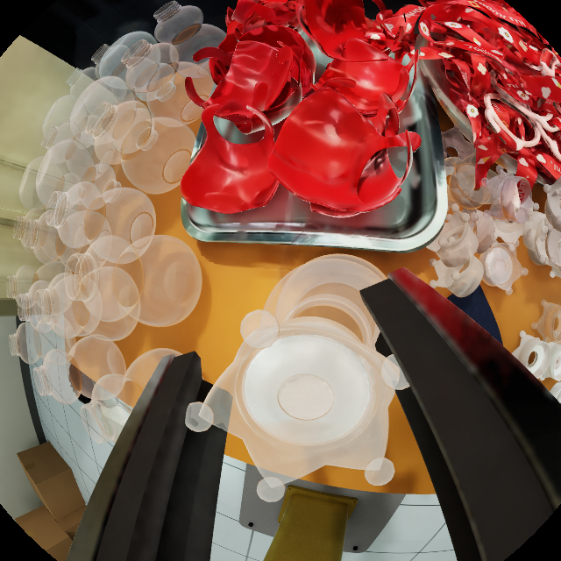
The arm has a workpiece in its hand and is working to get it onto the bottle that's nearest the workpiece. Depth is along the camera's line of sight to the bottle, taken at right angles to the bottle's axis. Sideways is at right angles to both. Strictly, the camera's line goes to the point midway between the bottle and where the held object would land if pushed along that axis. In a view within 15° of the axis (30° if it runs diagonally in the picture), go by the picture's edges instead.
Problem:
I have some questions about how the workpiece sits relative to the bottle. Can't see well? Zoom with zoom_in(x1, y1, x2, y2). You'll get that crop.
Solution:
zoom_in(180, 250, 420, 490)
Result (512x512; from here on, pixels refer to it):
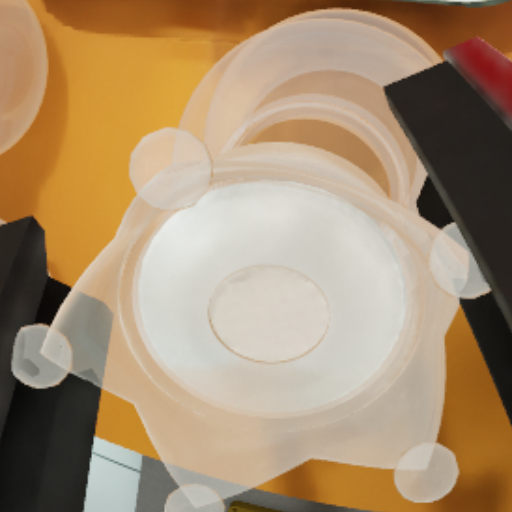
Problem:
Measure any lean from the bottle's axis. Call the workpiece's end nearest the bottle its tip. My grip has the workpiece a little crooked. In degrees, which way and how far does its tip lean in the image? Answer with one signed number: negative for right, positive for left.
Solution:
8°
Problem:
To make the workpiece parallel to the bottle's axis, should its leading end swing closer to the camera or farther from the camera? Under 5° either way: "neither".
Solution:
neither
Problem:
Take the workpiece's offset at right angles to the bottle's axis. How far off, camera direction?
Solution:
4.6 mm too far from the camera.
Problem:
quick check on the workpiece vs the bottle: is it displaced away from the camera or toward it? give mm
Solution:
away from the camera, 4.6 mm
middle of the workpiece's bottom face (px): [277, 267]
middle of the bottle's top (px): [301, 209]
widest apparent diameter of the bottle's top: 200 px
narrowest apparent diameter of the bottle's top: 193 px
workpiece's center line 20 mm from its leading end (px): [264, 340]
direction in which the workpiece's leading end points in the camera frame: [0.18, -0.06, 0.98]
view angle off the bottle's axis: 15°
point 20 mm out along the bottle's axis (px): [283, 241]
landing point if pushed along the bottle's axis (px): [294, 233]
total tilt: 8°
